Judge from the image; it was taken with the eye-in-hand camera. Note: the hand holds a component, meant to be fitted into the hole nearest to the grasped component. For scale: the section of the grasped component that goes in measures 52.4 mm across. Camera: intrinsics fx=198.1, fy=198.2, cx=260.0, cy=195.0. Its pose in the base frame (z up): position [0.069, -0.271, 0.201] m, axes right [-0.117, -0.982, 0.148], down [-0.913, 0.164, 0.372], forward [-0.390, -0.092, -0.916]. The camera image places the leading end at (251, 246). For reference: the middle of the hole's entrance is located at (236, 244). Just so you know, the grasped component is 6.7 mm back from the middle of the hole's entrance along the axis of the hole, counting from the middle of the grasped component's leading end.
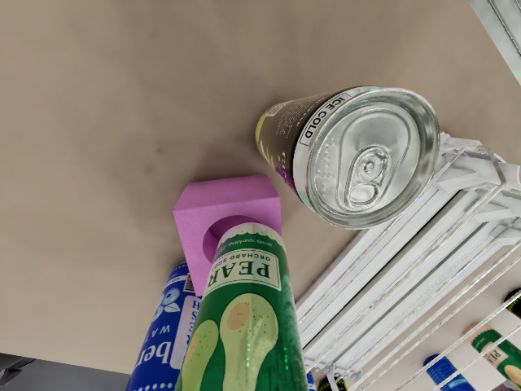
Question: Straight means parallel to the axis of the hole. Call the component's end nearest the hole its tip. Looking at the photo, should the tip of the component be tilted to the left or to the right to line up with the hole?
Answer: To the left.

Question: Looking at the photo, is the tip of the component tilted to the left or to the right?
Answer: To the right.
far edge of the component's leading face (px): (254, 268)

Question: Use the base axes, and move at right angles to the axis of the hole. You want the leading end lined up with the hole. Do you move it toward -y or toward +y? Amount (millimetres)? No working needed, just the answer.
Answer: +y, 12.0 mm

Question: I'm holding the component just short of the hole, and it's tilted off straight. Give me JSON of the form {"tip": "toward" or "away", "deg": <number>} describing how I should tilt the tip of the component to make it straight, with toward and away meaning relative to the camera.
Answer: {"tip": "away", "deg": 3}

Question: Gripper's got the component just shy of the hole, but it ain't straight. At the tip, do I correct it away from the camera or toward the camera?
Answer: Away
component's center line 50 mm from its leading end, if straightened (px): (261, 300)
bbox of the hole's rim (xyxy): [202, 215, 269, 271]

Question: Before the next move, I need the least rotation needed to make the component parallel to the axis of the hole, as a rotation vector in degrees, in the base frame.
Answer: [9, 2, 0]

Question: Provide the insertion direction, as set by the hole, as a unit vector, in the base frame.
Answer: [0.00, 0.00, -1.00]
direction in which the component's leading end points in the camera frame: [0.00, -0.43, 0.90]
